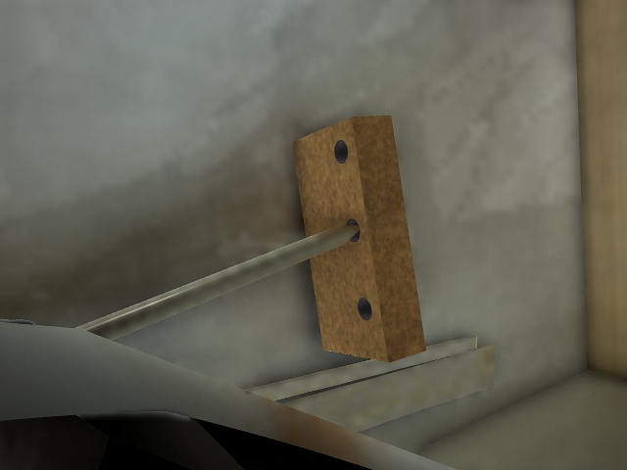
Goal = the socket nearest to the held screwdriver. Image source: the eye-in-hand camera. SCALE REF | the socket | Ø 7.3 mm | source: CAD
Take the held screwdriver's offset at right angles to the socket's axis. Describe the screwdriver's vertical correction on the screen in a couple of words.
Move it down

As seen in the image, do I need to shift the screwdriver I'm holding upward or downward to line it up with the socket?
downward

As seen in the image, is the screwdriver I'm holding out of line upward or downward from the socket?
upward

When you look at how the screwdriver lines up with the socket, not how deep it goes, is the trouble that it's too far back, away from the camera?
No

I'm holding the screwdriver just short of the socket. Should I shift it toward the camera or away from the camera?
I should shift it away from the camera.

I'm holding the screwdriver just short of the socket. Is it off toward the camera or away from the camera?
It's off toward the camera.

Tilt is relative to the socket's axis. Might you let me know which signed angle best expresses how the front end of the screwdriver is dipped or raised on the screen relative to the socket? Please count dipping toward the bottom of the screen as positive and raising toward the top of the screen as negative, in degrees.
-11°

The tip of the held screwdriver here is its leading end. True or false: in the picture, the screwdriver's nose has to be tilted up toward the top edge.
False

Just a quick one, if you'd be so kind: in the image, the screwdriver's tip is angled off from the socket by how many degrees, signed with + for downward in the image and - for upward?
-11°
